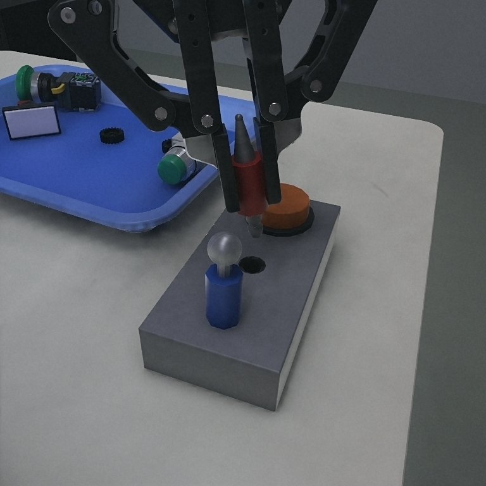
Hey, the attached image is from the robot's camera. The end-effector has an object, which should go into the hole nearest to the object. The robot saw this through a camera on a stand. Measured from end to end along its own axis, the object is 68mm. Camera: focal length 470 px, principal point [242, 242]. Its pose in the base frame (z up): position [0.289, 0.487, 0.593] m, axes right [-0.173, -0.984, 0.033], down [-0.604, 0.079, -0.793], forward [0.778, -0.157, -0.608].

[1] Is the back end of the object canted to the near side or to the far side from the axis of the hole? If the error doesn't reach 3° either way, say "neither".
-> neither

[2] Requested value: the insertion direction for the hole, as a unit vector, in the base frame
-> [0.00, 0.00, -1.00]

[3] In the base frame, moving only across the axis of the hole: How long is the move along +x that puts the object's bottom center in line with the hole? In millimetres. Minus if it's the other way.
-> -0.8

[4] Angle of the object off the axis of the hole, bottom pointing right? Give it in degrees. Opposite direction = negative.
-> +10

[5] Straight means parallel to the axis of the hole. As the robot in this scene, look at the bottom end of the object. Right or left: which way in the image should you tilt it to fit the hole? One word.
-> left

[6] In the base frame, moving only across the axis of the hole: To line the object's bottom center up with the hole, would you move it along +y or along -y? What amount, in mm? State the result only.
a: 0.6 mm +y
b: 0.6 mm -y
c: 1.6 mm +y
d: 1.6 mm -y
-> c

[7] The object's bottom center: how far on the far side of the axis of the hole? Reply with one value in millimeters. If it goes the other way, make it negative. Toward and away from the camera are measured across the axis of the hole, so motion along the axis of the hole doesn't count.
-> +1.1

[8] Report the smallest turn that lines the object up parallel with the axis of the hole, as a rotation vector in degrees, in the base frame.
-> [10, -1, 0]

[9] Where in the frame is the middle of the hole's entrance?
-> [252, 264]

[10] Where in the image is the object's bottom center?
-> [256, 235]

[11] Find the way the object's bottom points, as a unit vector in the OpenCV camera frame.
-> [0.14, 0.78, 0.61]

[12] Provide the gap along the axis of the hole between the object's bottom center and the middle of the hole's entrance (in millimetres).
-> 19.3 mm

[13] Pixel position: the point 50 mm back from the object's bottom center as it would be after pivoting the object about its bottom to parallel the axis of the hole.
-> [261, 149]

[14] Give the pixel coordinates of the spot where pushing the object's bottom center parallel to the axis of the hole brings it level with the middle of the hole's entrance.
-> [254, 263]
